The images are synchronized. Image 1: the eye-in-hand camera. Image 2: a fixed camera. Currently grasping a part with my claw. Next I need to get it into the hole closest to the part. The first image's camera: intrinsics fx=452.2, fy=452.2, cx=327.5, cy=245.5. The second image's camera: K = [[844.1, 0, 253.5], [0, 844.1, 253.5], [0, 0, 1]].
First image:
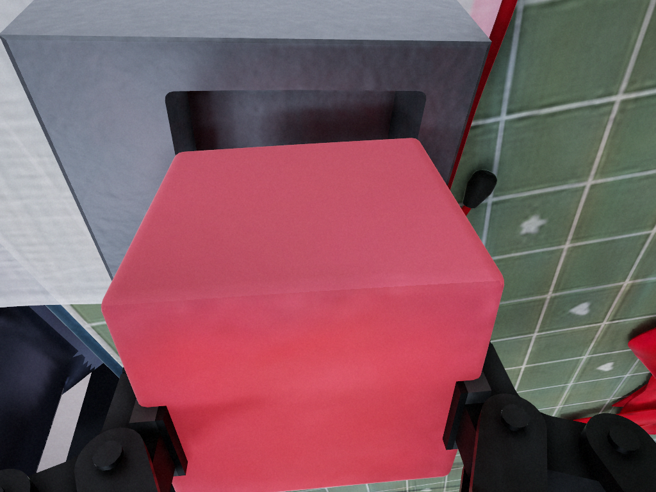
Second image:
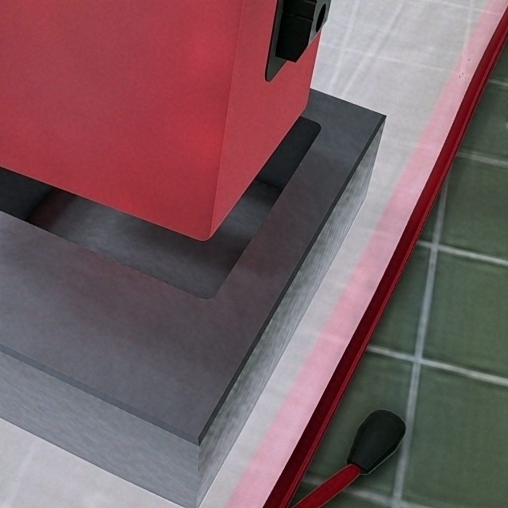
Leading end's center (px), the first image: [301, 239]
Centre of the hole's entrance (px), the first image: [297, 191]
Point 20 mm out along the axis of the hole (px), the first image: [300, 231]
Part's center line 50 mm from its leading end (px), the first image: [310, 355]
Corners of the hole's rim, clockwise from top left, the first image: [158, 89], [428, 90], [390, 260], [199, 267]
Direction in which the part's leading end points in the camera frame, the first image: [-0.09, -0.59, 0.80]
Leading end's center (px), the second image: [140, 128]
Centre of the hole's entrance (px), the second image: [151, 156]
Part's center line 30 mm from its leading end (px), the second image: [145, 27]
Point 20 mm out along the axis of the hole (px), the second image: [150, 104]
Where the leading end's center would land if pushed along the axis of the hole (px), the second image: [142, 171]
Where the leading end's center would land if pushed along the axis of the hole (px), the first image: [299, 206]
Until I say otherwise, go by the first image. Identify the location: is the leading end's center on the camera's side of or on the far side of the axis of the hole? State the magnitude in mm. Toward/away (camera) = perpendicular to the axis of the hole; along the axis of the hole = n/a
Far side, 6.7 mm
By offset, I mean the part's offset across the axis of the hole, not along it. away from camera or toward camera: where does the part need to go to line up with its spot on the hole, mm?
toward camera, 6.7 mm
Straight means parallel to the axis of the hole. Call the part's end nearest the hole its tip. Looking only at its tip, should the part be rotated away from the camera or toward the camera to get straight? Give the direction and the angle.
Toward the camera, 10°
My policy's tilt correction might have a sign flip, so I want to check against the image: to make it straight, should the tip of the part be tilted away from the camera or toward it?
The tip should be tilted toward the camera.
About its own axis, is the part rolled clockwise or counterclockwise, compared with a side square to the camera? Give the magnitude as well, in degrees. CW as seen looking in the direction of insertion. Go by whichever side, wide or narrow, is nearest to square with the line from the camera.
Clockwise, 1°
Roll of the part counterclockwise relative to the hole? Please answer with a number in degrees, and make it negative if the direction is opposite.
+3
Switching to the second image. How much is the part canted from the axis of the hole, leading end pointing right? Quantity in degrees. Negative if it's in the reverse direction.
-5
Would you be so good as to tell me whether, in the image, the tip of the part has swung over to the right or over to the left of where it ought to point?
It has swung 5° over to the left.
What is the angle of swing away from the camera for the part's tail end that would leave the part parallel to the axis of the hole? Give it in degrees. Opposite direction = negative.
-9
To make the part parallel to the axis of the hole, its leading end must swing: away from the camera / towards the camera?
Away
